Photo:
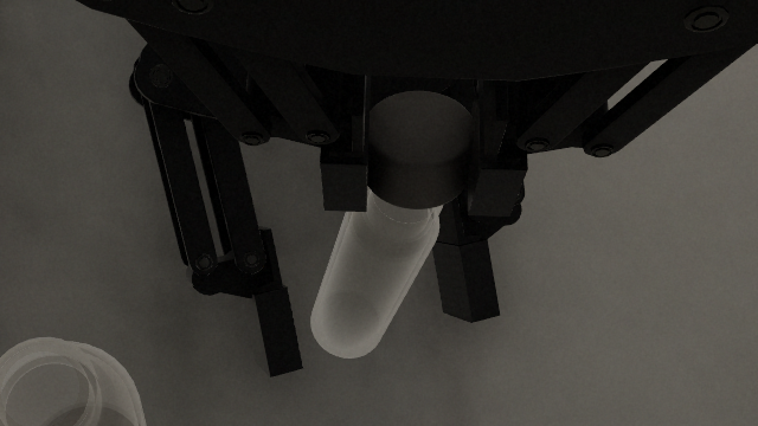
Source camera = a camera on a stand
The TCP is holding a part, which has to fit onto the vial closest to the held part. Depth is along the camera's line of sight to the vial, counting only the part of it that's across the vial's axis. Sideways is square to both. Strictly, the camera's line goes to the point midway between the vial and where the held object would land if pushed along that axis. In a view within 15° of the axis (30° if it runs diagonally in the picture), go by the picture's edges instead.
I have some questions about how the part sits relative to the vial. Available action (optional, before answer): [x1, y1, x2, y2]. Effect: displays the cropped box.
[340, 100, 520, 280]
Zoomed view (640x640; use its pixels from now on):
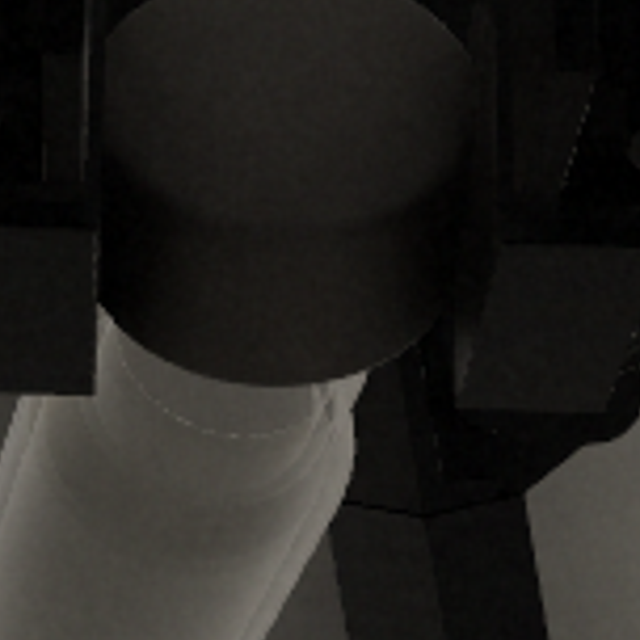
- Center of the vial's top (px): (240,313)
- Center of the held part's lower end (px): (271,253)
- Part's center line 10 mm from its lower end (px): (281,118)
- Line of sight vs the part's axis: 44°
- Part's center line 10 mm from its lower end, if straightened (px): (315,157)
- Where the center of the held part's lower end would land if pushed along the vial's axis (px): (229,342)
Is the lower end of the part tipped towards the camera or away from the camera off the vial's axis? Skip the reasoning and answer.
Towards
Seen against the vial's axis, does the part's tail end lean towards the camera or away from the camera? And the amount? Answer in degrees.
Away, 9°
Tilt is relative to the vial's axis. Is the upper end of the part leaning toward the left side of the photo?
Yes
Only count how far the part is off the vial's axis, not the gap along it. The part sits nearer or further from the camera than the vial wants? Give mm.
Nearer, 2 mm.
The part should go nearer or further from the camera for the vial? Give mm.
Further, 2 mm.
